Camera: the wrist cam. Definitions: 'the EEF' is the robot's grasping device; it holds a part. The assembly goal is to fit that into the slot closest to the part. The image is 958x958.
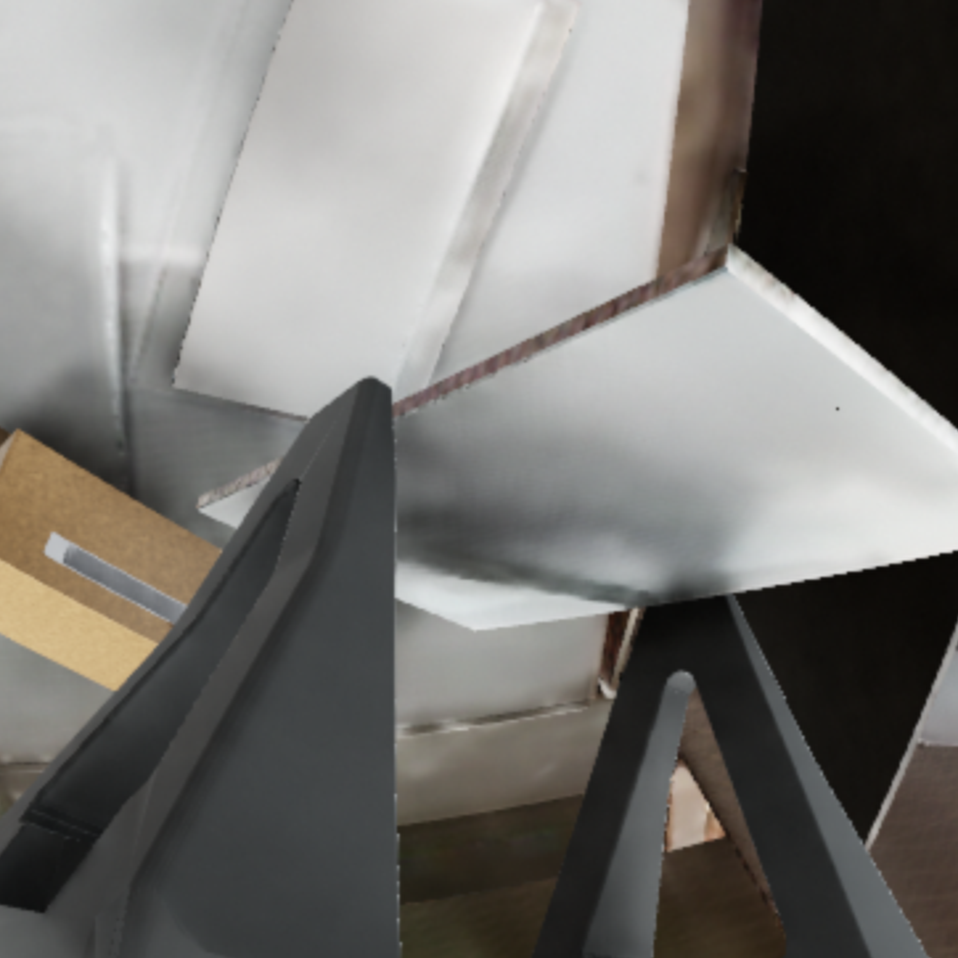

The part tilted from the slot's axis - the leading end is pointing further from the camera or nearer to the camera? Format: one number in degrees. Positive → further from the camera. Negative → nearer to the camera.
+15

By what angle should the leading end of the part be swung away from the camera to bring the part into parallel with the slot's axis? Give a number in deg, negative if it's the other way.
-15

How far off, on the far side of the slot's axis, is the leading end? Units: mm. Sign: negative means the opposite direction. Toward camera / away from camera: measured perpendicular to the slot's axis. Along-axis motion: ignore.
+9.6

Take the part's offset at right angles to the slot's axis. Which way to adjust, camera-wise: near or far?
Near.

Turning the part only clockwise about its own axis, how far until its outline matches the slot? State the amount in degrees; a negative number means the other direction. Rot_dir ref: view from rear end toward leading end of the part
+3

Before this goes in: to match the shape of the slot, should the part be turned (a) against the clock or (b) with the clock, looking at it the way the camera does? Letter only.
b
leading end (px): x=347, y=569
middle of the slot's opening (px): x=199, y=624
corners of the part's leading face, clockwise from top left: x=202, y=495, x=478, y=616, x=475, y=630, x=197, y=510
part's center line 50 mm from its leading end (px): x=518, y=527
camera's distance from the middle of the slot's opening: 20.4 cm
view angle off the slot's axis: 35°
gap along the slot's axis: 36.1 mm
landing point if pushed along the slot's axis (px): x=239, y=620
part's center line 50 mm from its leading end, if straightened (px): x=555, y=466
